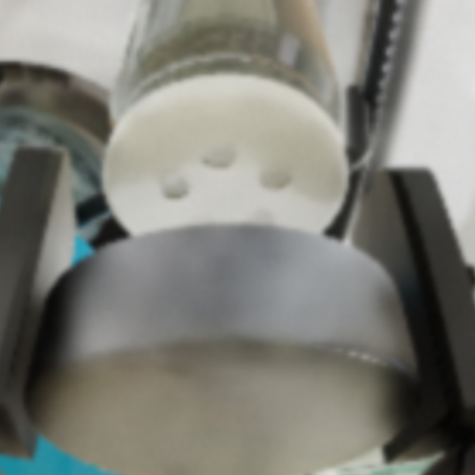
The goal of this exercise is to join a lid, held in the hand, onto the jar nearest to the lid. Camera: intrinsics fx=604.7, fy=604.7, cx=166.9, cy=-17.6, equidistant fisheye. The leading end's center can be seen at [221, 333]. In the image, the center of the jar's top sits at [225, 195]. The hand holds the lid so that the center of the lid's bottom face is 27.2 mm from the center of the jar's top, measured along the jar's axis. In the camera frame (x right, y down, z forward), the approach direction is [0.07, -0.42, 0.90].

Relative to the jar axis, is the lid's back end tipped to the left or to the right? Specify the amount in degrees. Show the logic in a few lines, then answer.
Leading end at [221, 333]
10 mm back along its center line: [222, 404]
If it were straight, that would be at [220, 404]
The difference has a component of 1.7 px to the right
At about 8.95 px/mm, that's 1.7 / 8.95 = 0.2 mm
Its back end leans asin(0.2 / 10) = 1° that way, so its leading end points to the left
Answer: 1° right

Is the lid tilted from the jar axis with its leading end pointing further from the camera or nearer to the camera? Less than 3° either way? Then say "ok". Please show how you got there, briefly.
If it were straight, the lid would be seen about 58° from end-on
It's seen about 58° from end-on
Its back end leans 58 - 58 = 0°
Answer: ok

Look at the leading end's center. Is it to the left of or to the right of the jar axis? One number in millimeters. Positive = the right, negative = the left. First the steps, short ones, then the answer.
Leading end at [221, 333], jar at [225, 195]
Gap along the axis ≈ 27.2 mm
Pushed straight on, it lands at [223, 185]
Its miss has a component of 2.6 px to the left
Scale that way ≈ 6.42 px/mm
Offset = 2.6 / 6.42 = 0.4 mm
Answer: -0.4

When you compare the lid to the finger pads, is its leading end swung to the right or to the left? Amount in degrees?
0°
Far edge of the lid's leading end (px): [220, 405]
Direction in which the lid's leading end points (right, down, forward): [0.05, -0.42, 0.90]
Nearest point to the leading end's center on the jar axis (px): [225, 342]
